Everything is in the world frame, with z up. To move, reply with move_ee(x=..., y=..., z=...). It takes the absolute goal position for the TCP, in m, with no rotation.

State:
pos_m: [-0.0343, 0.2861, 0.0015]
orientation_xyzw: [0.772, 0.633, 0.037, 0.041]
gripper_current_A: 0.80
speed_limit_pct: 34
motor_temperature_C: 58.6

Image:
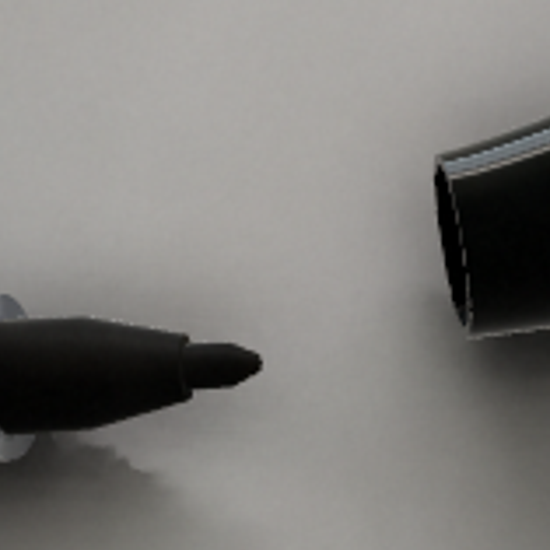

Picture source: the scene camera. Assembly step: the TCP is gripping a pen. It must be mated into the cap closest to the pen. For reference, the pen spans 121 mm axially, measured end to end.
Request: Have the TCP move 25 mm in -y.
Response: move_ee(x=-0.0343, y=0.2611, z=0.0015)
